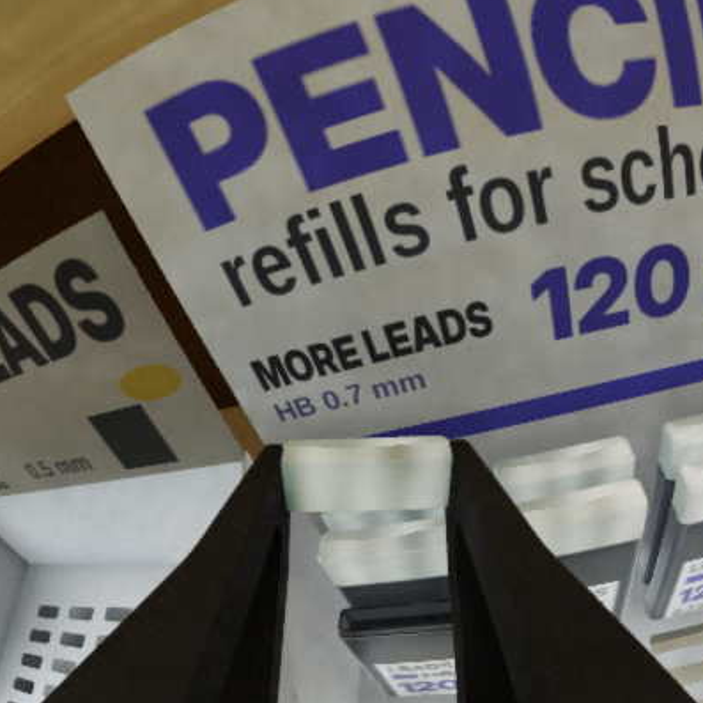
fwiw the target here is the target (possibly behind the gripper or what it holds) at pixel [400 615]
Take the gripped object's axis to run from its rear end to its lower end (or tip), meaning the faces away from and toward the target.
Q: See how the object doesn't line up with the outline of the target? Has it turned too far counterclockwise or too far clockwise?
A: counterclockwise
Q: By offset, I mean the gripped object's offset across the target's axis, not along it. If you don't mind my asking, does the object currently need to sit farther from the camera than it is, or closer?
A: closer
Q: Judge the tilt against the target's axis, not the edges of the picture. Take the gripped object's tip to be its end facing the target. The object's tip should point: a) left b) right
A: b
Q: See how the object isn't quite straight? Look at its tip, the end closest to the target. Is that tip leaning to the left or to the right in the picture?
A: Left
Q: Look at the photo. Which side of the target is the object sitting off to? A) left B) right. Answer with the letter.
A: B
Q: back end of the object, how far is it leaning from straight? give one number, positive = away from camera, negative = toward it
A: +5°
